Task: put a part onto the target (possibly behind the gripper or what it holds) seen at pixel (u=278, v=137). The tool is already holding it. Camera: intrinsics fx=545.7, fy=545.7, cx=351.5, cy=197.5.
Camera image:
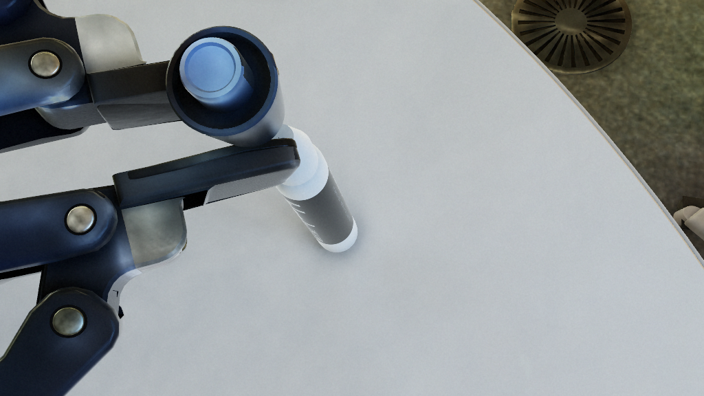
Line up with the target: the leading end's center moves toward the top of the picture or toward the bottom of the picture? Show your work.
Leading end at [249, 112], target at [278, 137]
Gap along the axis ≈ 26.4 mm
Pushed straight on, it lands at [279, 156]
Its miss has a component of 18.9 px toward the bottom of the picture
Scale that way ≈ 3.61 px/mm
Offset = 18.9 / 3.61 = 5.2 mm
Answer: Up
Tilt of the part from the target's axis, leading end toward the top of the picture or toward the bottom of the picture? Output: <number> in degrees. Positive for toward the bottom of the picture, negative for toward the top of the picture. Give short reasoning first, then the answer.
Leading end at [249, 112]
30 mm back along its center line: [211, 68]
If it were straight, that would be at [193, 30]
The difference has a component of 36.6 px toward the bottom of the picture
At about 5.61 px/mm, that's 36.6 / 5.61 = 6.5 mm
Its top leans asin(6.5 / 30) = 13° that way, so its leading end points toward the top of the picture
Answer: -13
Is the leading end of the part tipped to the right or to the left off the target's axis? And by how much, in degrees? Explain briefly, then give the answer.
Leading end at [249, 112]
30 mm back along its center line: [211, 68]
If it were straight, that would be at [193, 30]
The difference has a component of 18.7 px to the right
At about 6.13 px/mm, that's 18.7 / 6.13 = 3.1 mm
Its top leans asin(3.1 / 30) = 6° that way, so its leading end points to the left
Answer: 6 deg left
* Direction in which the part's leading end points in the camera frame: [0.01, 0.07, 1.00]
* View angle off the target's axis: 27 deg
